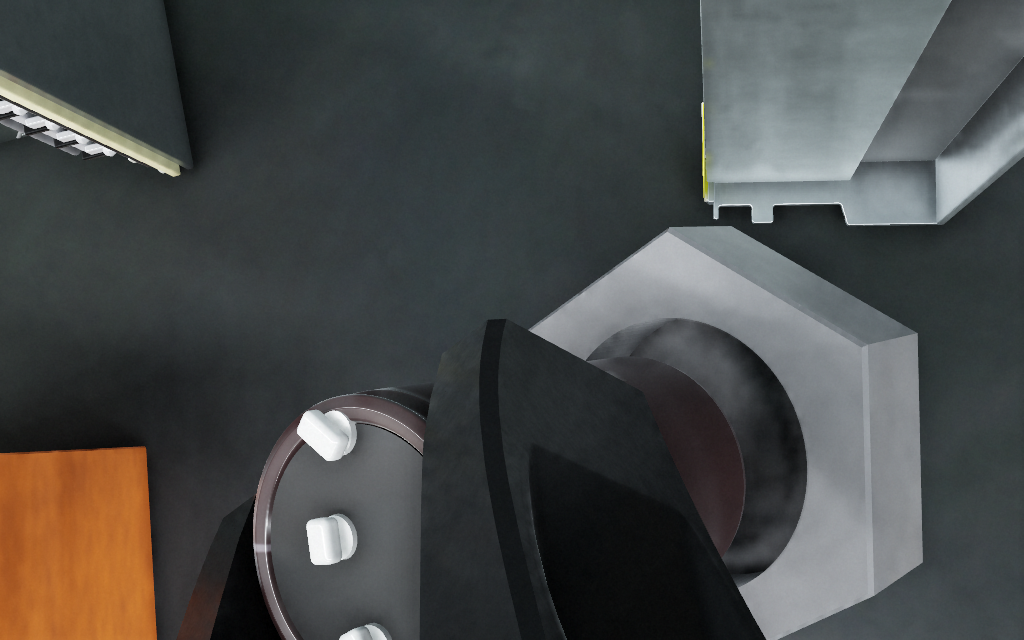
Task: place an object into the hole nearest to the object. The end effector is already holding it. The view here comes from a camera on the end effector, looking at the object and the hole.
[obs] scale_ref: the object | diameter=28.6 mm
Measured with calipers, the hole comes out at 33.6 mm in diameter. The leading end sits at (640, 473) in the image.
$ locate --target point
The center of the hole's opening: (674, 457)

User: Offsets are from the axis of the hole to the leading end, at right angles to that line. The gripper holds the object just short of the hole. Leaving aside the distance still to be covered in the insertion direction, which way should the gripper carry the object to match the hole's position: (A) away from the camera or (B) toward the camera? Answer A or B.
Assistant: B
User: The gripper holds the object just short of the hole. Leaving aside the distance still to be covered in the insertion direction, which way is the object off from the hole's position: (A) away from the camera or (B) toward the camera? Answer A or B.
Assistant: A
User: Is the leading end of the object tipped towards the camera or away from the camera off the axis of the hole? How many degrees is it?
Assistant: 1° away
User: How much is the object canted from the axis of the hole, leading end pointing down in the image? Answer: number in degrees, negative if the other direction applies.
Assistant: 1
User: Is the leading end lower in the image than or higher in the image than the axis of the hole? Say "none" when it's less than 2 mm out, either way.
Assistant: none
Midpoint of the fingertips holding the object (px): (424, 461)
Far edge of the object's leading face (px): (549, 503)
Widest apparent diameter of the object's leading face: 238 px
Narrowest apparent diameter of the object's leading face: 202 px
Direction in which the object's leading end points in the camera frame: [0.58, -0.04, 0.81]
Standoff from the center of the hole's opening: 1.8 mm
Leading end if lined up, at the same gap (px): (667, 459)
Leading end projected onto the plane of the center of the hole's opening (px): (648, 470)
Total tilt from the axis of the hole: 2°
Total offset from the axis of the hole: 4.2 mm
